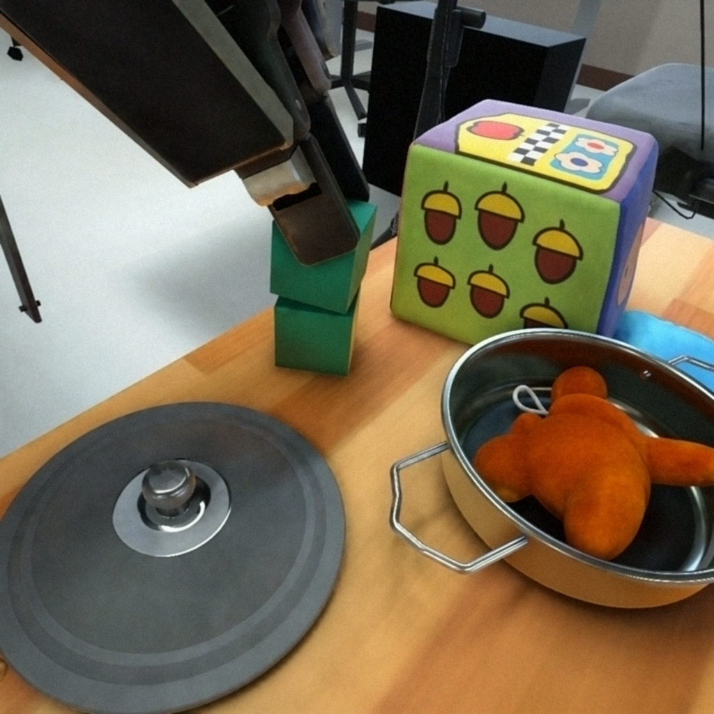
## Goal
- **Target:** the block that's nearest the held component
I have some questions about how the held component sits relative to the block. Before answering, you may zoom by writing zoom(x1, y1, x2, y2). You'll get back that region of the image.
zoom(250, 190, 440, 380)
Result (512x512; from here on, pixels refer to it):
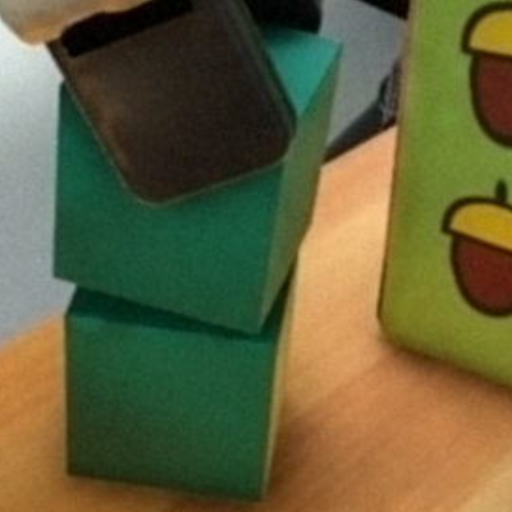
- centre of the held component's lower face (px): (187, 250)
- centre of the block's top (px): (188, 271)
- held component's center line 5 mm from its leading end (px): (191, 220)
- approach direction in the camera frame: [-0.08, 0.76, 0.65]
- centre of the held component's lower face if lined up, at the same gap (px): (189, 252)
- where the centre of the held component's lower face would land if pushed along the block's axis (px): (186, 269)
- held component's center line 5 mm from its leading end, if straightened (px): (189, 219)
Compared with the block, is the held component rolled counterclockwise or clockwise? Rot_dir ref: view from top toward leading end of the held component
clockwise
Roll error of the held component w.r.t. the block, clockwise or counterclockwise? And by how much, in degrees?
clockwise, 8°
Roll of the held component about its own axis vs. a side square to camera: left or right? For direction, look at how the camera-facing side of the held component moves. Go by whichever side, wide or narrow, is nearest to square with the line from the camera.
left
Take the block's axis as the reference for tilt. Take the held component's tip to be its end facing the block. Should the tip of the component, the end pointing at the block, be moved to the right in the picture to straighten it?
Yes
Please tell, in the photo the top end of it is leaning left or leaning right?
right
